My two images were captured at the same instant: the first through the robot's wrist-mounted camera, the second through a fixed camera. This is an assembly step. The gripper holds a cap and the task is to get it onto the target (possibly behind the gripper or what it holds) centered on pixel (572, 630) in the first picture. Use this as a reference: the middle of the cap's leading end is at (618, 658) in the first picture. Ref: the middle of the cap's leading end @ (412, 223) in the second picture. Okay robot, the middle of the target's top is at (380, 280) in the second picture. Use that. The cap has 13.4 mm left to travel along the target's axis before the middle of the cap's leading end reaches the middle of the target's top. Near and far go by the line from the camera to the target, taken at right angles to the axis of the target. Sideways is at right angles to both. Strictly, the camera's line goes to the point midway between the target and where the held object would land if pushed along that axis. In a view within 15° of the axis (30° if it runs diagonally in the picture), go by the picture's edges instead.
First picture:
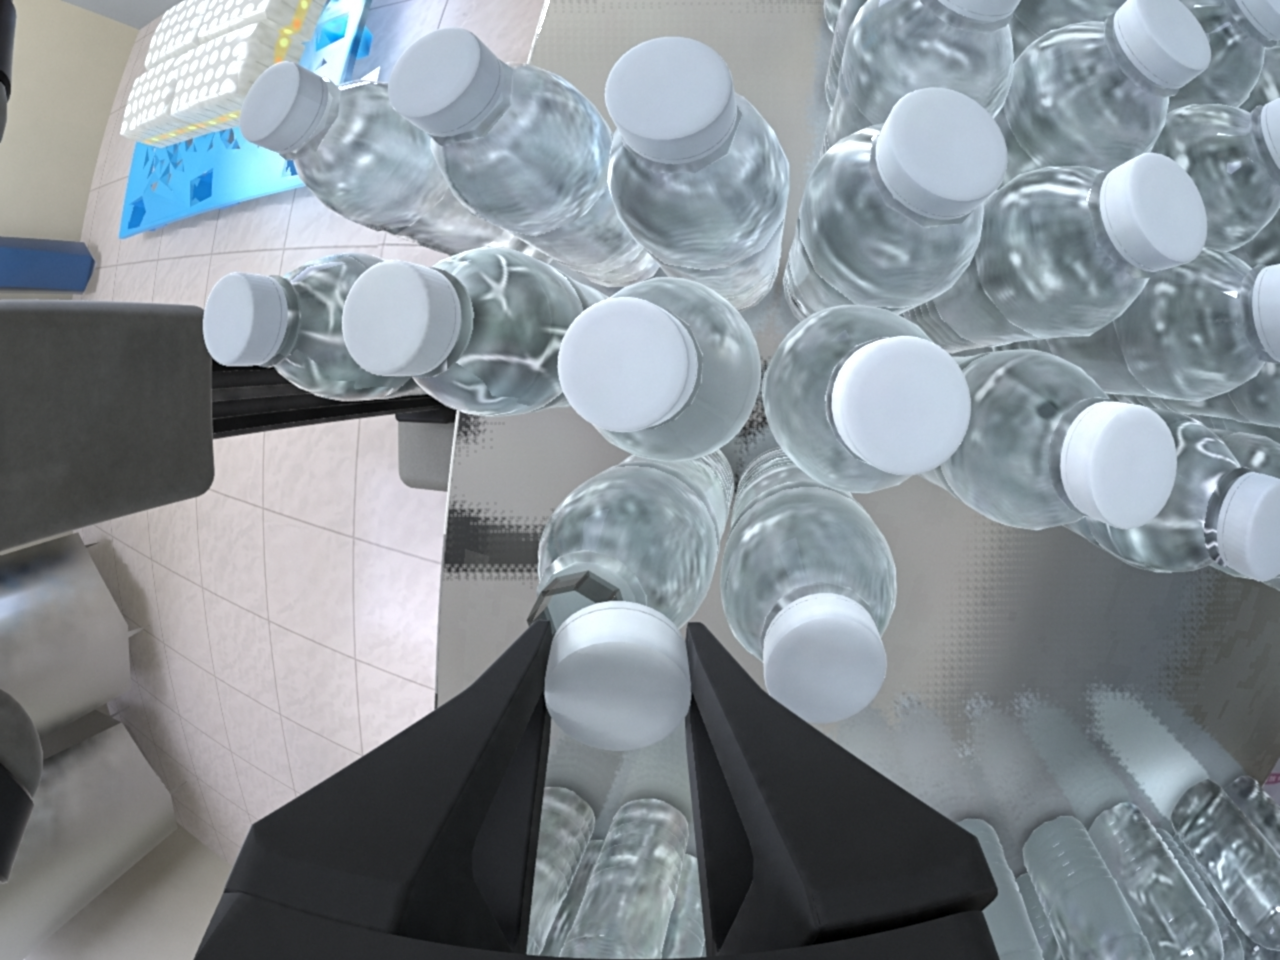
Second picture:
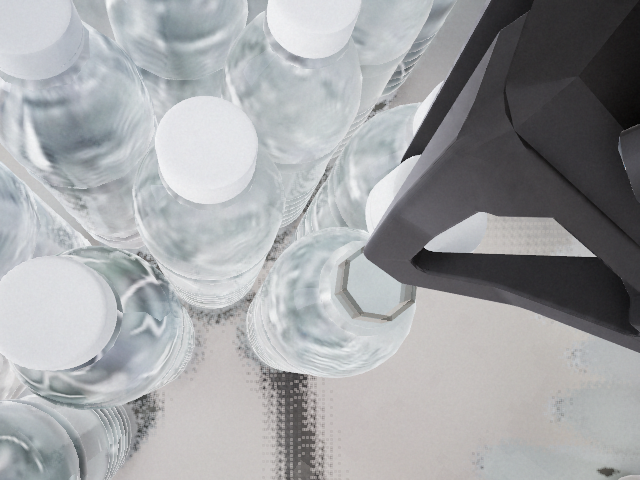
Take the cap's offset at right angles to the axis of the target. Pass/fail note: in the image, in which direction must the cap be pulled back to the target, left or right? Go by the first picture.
Left
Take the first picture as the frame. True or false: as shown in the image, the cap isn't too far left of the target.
True
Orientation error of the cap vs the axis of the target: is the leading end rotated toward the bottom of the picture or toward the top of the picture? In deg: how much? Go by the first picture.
8.3 degrees up
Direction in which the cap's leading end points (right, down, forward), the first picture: [-0.02, -0.31, 0.95]
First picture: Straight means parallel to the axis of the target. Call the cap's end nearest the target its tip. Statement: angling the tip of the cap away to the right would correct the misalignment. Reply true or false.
true
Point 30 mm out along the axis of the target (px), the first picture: (523, 692)
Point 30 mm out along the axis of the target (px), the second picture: (416, 263)
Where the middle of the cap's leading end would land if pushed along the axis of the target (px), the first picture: (632, 631)
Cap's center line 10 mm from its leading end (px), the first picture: (617, 687)
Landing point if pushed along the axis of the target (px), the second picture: (396, 234)
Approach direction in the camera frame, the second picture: [-0.18, 0.21, 0.96]
